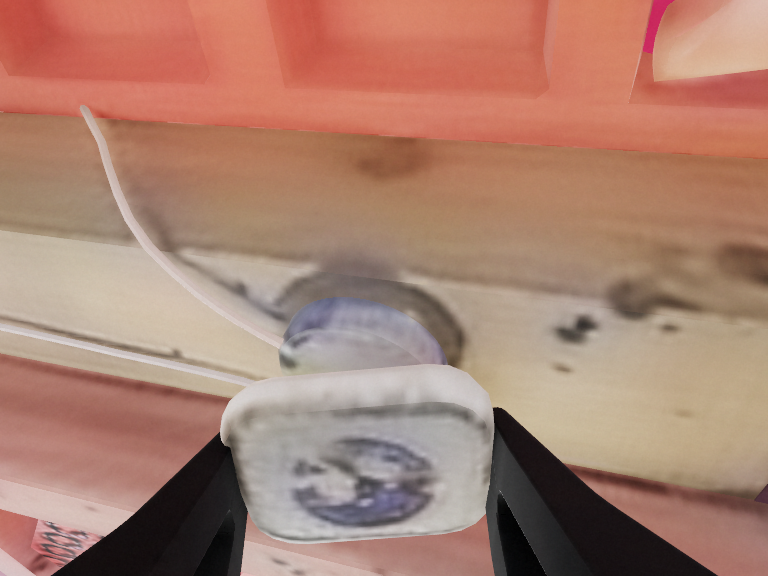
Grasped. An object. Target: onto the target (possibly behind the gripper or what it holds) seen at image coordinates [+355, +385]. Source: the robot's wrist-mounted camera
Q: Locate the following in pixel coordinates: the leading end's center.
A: (363, 435)
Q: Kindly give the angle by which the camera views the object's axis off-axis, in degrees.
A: 50
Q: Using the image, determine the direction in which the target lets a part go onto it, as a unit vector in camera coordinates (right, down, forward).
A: [0.24, -0.71, 0.66]
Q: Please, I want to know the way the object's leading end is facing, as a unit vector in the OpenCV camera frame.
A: [-0.02, -0.60, 0.80]
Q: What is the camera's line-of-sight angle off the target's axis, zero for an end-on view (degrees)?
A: 58
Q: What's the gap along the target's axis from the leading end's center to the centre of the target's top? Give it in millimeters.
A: 13 mm
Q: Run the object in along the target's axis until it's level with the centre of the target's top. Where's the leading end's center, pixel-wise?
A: (380, 379)
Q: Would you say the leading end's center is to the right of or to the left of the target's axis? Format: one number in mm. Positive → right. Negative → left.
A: 4
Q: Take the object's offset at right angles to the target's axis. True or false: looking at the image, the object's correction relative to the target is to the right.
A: False
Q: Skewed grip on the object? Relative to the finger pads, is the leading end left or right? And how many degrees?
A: 0°
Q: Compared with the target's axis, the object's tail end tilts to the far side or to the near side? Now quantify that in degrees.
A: 13° to the near side
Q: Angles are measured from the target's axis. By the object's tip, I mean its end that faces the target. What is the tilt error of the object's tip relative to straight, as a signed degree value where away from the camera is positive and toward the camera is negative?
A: +13°
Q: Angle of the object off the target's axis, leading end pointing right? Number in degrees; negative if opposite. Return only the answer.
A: -13
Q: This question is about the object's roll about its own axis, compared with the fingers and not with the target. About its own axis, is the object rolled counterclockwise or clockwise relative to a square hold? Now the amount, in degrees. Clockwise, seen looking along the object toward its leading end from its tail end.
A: 6° counterclockwise
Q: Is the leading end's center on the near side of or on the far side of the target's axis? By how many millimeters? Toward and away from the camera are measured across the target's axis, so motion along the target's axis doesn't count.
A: 5 mm to the near side
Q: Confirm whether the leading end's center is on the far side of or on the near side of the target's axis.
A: near side
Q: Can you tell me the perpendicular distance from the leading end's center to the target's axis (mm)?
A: 7
